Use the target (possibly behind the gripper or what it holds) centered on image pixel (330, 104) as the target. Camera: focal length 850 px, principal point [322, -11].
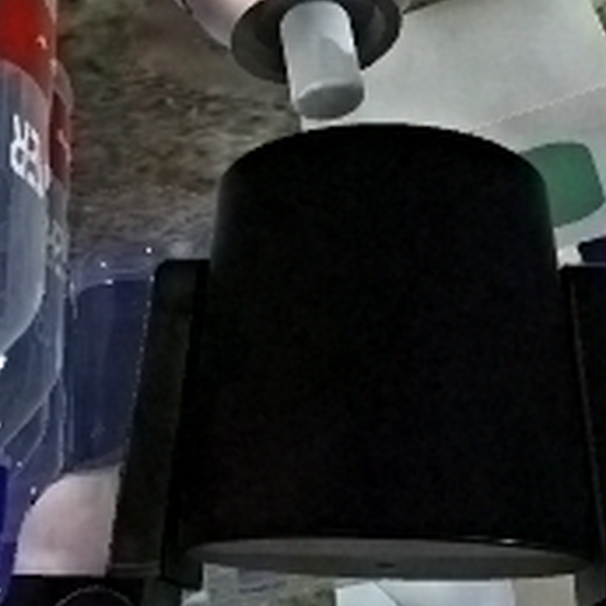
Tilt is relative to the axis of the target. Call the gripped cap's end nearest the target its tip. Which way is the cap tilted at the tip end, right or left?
Right
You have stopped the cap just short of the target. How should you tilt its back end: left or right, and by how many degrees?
Right, 11°
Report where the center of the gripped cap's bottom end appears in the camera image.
[380, 203]
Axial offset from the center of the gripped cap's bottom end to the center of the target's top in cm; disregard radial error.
1.56 cm
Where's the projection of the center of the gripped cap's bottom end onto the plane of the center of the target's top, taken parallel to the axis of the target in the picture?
[362, 118]
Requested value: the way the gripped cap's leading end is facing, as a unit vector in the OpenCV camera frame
[0.03, -0.78, 0.62]
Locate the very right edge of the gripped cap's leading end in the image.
[547, 198]
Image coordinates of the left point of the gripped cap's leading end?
[220, 208]
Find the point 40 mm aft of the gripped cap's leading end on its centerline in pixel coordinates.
[385, 497]
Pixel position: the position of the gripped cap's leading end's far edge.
[391, 264]
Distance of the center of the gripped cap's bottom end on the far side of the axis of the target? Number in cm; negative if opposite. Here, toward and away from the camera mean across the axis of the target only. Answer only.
0.64
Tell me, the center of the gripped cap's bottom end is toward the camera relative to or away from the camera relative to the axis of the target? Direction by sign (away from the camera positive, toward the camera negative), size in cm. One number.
0.64
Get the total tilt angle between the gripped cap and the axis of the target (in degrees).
11°
